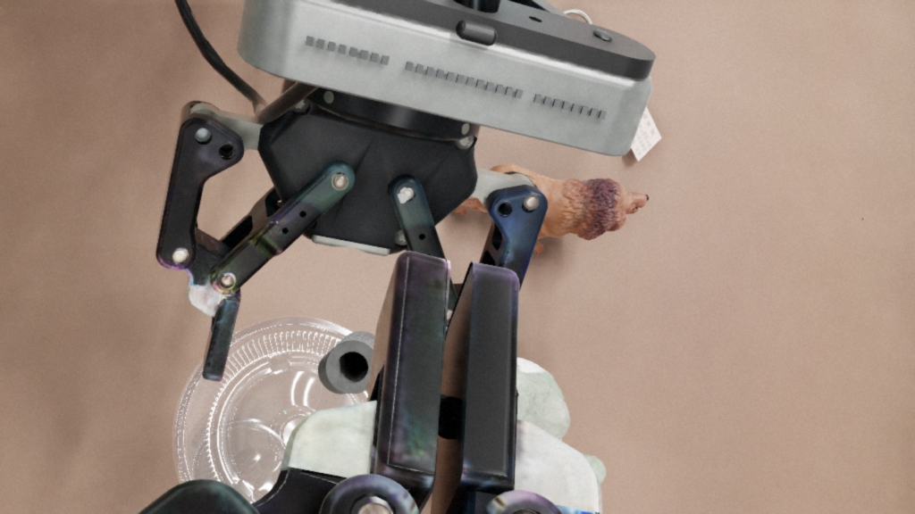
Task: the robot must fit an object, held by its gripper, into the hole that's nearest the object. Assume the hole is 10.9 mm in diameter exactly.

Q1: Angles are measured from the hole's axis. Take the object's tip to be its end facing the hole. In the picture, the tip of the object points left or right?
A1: left
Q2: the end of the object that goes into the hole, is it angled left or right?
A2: left
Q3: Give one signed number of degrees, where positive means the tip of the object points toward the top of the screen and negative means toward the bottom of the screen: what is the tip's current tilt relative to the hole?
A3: -6
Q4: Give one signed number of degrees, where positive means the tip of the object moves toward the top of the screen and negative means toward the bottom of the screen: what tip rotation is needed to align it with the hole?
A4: 6
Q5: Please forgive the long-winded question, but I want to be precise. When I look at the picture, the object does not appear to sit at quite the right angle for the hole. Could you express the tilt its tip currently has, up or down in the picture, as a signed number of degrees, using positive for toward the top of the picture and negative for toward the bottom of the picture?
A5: -6°
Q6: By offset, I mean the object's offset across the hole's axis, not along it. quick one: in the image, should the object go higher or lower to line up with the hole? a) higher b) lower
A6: a
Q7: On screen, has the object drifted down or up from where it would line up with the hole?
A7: Down
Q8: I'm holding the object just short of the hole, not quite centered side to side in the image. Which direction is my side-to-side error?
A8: Rightward.
